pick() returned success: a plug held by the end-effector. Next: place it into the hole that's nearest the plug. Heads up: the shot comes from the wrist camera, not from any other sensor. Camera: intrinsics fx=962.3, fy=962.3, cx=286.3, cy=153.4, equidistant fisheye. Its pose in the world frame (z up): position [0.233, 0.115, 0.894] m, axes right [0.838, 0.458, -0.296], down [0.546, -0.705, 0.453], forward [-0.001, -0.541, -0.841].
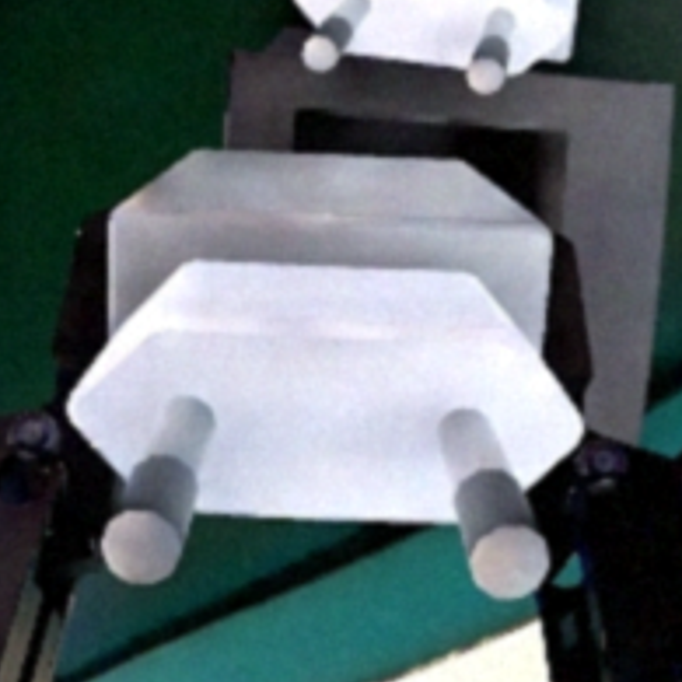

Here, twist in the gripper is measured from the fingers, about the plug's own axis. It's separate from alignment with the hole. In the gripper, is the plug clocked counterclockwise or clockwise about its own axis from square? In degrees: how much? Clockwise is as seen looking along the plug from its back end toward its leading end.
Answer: 0°

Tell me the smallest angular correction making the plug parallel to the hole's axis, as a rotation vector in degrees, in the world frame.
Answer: [-5, -1, 1]

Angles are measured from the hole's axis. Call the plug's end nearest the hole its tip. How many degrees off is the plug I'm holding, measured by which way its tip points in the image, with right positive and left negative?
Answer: 2°

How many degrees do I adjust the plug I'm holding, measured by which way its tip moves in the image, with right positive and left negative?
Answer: -2°

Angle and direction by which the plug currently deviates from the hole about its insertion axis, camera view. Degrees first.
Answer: 2° counterclockwise

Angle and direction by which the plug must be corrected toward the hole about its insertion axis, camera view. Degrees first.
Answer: 2° clockwise

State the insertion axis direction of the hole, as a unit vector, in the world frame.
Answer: [0.00, -0.52, -0.85]

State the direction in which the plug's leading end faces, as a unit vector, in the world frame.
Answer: [-0.02, -0.45, -0.89]

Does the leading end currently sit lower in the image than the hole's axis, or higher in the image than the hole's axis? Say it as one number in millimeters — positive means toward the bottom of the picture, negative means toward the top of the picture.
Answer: 3.7

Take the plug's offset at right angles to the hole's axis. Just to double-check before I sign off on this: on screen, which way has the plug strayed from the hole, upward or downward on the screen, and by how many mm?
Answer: Downward, 3.7 mm

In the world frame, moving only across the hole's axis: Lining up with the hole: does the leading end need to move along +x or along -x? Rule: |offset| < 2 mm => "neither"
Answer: +x

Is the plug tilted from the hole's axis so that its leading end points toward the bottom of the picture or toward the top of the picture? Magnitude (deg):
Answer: up, 5°

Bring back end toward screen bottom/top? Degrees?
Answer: Toward screen top, 5°

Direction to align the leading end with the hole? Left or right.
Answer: right
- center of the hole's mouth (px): x=427, y=207
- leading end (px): x=325, y=239
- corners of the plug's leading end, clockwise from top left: x=189, y=148, x=468, y=160, x=457, y=326, x=185, y=314
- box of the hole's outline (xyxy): [280, 106, 569, 303]
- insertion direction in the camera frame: [0.01, -0.02, 1.00]
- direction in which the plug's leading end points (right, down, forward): [0.04, -0.10, 0.99]
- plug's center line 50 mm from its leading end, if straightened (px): x=342, y=303
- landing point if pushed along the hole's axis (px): x=323, y=233
